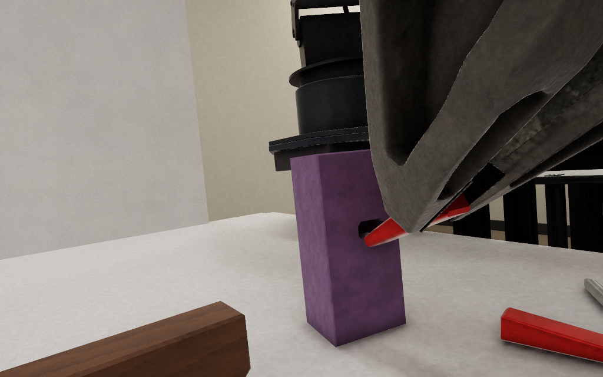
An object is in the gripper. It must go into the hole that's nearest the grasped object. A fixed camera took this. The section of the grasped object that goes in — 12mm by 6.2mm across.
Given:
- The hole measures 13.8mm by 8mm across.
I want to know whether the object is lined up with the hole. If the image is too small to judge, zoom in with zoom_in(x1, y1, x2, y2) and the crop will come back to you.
zoom_in(320, 190, 420, 290)
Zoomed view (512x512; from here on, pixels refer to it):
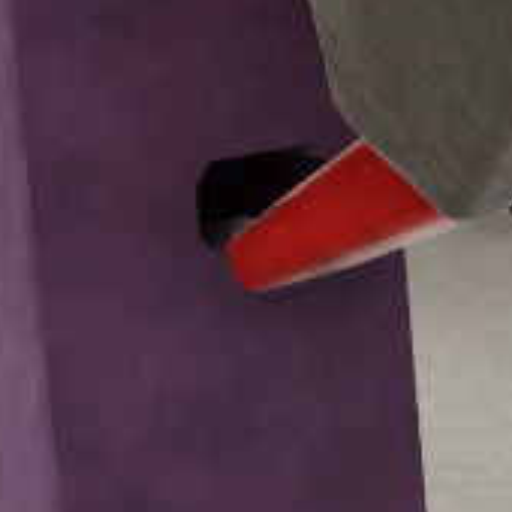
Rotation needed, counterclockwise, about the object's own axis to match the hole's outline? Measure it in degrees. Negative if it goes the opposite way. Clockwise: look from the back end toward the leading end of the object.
-2
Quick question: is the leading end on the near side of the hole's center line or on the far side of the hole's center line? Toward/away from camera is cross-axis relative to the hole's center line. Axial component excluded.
Near side
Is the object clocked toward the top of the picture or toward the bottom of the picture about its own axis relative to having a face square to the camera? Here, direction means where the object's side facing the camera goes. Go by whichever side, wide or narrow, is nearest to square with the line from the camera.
Up
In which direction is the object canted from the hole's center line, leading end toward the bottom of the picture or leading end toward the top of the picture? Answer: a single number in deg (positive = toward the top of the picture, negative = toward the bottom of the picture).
-26
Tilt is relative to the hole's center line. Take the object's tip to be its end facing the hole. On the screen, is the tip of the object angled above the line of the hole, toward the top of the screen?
No
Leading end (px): (282, 255)
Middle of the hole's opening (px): (267, 198)
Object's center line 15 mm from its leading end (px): (402, 190)
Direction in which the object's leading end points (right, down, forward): [-0.39, 0.42, 0.82]
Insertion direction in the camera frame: [-0.40, -0.02, 0.92]
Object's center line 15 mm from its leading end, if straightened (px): (409, 289)
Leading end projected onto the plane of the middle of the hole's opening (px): (196, 233)
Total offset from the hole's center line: 7.4 mm
